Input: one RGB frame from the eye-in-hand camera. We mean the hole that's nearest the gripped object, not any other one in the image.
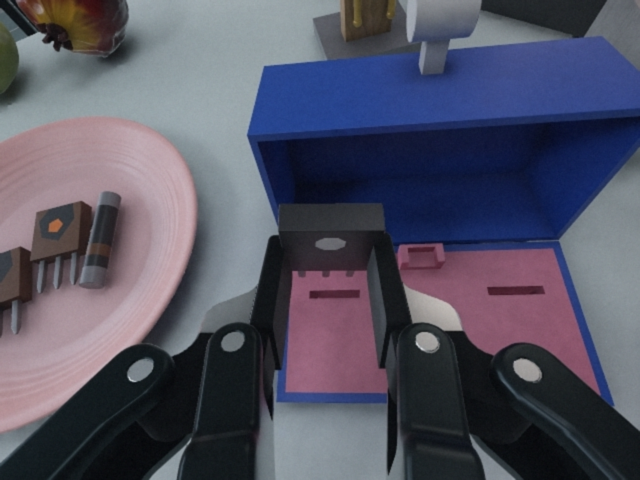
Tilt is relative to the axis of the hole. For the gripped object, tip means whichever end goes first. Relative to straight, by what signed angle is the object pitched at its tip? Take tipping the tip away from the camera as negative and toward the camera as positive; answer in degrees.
-2°
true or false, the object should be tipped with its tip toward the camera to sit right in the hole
true
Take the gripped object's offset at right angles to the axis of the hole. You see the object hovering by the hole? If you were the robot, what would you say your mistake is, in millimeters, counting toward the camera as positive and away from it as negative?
-2.8 mm
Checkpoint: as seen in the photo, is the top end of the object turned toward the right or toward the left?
right
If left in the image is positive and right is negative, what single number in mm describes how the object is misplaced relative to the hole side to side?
+2.1 mm
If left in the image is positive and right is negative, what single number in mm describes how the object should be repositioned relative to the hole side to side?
-2.1 mm
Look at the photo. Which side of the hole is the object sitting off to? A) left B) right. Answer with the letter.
A
